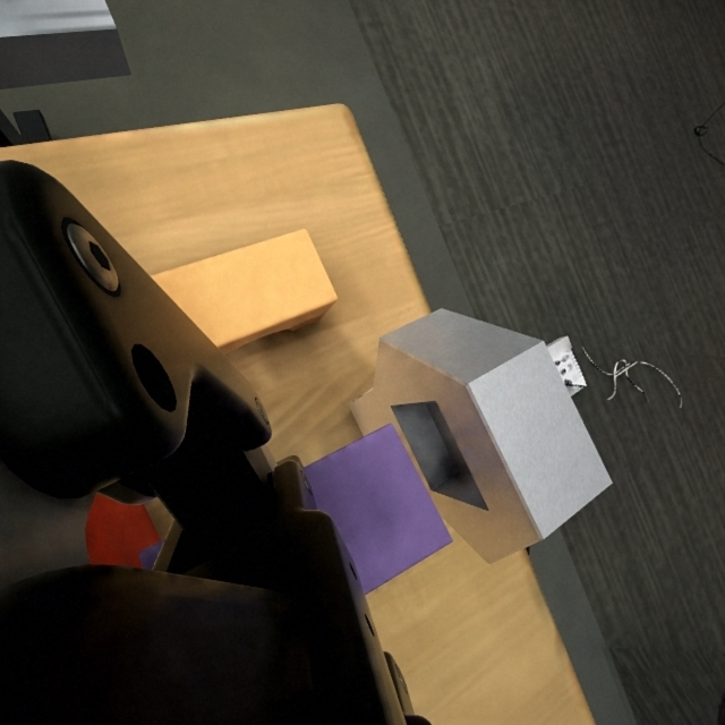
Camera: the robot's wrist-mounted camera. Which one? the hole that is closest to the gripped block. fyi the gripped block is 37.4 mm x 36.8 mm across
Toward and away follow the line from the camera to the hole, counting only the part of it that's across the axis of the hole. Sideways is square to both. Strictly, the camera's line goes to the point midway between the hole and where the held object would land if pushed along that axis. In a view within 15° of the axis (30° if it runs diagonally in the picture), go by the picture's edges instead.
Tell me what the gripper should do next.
Swing the gripped block's rear end 3 degrees down in the image and 7 degrees toward the camera, pivoting on its leading end. Roll it 11 degrees clockwise, as seen from its rear end. Move the gripped block 3.0 mm up in the image and 2.9 mm away from the camera. Then push it straight in.
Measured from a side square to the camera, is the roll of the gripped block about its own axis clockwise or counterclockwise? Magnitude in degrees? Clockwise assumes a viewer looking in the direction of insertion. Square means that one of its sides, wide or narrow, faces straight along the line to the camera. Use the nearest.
Clockwise, 7 degrees
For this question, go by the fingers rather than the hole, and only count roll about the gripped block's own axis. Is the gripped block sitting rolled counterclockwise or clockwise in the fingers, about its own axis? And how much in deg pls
Counterclockwise, 14 degrees
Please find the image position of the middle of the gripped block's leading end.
[407, 478]
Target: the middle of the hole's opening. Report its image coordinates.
[433, 451]
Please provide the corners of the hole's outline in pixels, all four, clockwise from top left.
[389, 405], [435, 400], [489, 511], [431, 490]
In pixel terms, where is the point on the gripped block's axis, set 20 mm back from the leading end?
[354, 507]
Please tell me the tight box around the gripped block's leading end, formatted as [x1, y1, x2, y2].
[374, 422, 454, 542]
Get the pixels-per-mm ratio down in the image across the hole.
2.9
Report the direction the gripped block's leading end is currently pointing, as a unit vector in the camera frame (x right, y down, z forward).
[0.89, -0.42, 0.21]
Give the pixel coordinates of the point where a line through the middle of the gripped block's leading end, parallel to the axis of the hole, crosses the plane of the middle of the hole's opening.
[440, 457]
